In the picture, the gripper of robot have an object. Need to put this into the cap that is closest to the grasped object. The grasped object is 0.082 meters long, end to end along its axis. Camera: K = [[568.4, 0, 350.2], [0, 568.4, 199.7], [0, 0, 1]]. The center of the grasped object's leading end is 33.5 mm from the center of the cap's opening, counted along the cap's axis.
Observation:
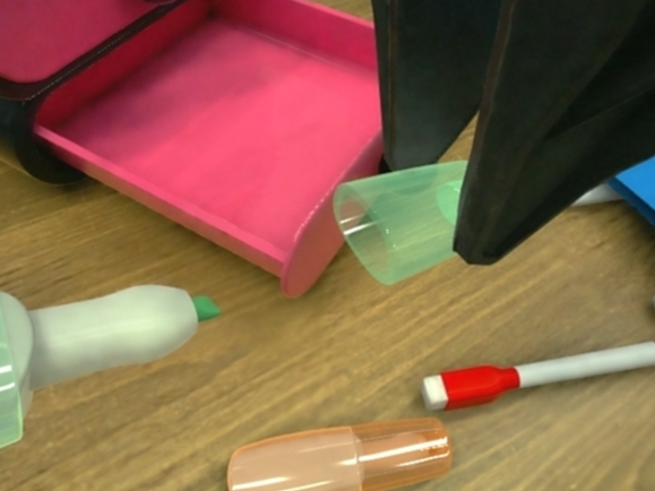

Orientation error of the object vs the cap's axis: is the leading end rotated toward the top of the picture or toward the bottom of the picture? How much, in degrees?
Down, 5°

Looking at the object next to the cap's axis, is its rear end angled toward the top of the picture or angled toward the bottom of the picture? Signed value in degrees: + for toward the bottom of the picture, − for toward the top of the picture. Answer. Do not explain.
-5

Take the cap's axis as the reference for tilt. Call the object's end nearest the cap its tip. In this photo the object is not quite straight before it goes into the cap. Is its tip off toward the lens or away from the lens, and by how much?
Away from the lens, 9°

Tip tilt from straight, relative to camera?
9° away from the camera.

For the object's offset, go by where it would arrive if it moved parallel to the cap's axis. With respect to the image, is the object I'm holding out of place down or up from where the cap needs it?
down
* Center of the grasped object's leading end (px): (217, 305)
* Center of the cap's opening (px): (363, 233)
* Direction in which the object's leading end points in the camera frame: [0.78, -0.11, 0.61]
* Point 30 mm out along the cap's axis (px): (229, 276)
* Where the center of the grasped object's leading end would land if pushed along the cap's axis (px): (367, 253)
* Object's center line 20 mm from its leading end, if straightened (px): (101, 345)
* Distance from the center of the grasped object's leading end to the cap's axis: 0.44 cm
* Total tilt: 10°
